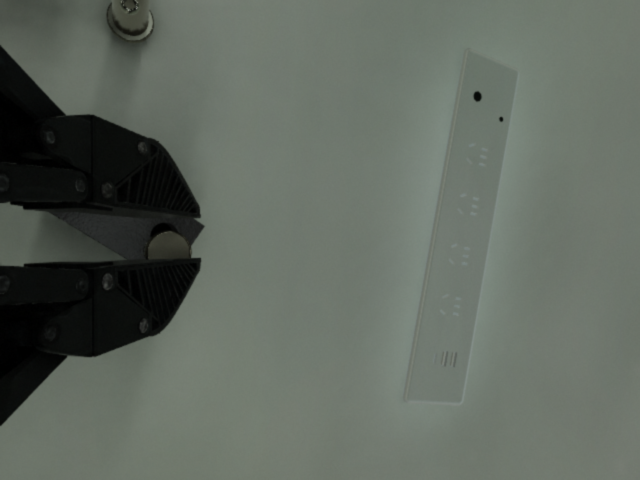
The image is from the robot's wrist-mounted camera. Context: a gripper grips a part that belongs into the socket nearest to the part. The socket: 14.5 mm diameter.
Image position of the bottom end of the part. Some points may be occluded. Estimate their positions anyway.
(156, 251)
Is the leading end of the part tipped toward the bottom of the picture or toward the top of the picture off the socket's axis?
down
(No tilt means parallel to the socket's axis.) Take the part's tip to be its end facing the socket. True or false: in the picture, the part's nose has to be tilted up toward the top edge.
True
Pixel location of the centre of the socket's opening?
(164, 236)
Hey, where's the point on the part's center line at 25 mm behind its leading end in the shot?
(160, 251)
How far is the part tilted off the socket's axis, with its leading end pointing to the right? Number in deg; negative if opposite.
-1
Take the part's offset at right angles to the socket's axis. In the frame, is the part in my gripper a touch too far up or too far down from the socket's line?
down
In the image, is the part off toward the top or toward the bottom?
Bottom
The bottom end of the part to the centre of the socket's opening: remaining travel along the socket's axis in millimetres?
Hard to tell from nearly end-on: roughly 0 to 17 mm. A side view would help.
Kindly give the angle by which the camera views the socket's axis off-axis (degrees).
4 deg
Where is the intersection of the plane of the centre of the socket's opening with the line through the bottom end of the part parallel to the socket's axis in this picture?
(156, 250)
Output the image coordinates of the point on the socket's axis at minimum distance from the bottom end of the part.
(165, 236)
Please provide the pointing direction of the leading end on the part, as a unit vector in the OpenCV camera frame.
[-0.40, 0.02, 0.91]
